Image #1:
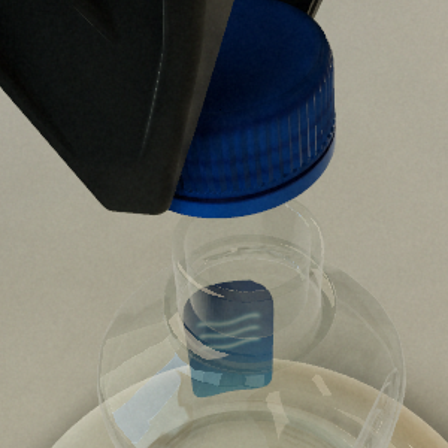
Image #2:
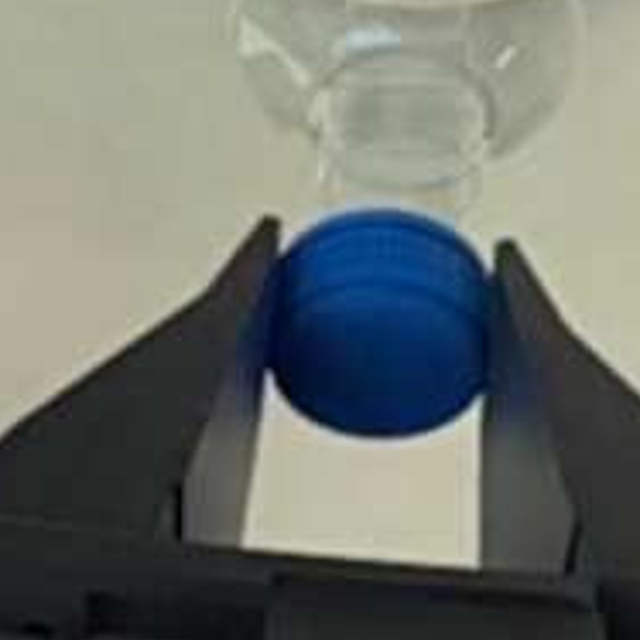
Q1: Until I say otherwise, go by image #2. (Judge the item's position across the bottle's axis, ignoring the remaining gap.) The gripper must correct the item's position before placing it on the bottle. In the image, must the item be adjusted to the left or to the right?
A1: To the right
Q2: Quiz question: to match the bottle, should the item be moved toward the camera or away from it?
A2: Away from it
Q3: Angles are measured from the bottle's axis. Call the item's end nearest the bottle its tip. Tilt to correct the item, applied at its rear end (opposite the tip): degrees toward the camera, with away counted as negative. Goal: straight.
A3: -4°
